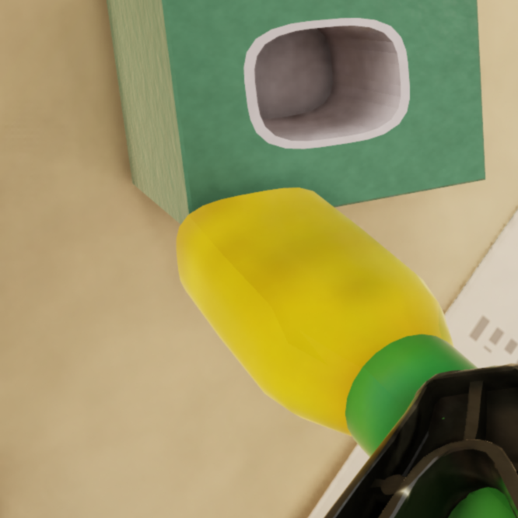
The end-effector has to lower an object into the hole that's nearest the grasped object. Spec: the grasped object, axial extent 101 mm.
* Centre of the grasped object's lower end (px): (250, 239)
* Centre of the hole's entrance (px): (330, 83)
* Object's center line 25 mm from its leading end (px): (309, 298)
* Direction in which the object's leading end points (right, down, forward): [-0.50, -0.36, 0.79]
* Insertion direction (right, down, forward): [-0.44, -0.19, 0.87]
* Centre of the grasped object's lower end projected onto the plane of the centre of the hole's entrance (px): (222, 219)
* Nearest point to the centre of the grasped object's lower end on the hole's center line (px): (367, 90)
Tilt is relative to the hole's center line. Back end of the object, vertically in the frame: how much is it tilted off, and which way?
8°, down
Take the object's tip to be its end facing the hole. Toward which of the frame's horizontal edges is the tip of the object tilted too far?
Toward the top edge
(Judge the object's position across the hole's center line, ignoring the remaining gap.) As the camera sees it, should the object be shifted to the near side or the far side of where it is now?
the far side
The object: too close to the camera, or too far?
Too close
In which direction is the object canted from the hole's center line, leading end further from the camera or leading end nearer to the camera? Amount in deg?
8° nearer
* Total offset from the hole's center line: 35.0 mm
